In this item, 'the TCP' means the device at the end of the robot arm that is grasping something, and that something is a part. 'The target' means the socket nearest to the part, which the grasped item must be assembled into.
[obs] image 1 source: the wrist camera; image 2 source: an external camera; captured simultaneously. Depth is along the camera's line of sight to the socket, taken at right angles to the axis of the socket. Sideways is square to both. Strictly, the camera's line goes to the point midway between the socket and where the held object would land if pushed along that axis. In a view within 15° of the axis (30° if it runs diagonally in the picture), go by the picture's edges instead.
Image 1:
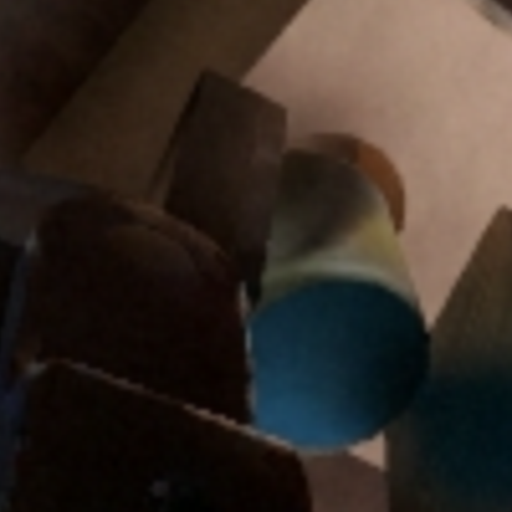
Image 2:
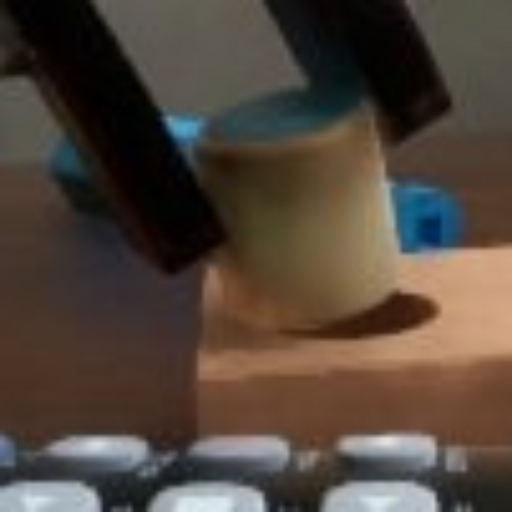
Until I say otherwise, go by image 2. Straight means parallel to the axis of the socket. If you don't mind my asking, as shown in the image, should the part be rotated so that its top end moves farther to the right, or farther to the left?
Its top end should move 8° farther to the right.

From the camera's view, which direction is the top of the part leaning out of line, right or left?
Left

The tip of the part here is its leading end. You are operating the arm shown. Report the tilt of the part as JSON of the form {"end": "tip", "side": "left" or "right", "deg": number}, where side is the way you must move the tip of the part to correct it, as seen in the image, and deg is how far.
{"end": "tip", "side": "left", "deg": 8}

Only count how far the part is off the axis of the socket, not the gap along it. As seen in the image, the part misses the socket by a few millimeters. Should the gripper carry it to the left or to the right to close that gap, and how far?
To the right, 3 mm

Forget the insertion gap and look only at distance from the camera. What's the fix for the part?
Move it away from the camera.

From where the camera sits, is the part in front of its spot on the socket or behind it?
in front

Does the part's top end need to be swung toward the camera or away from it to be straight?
The top end needs to be swung away from the camera.
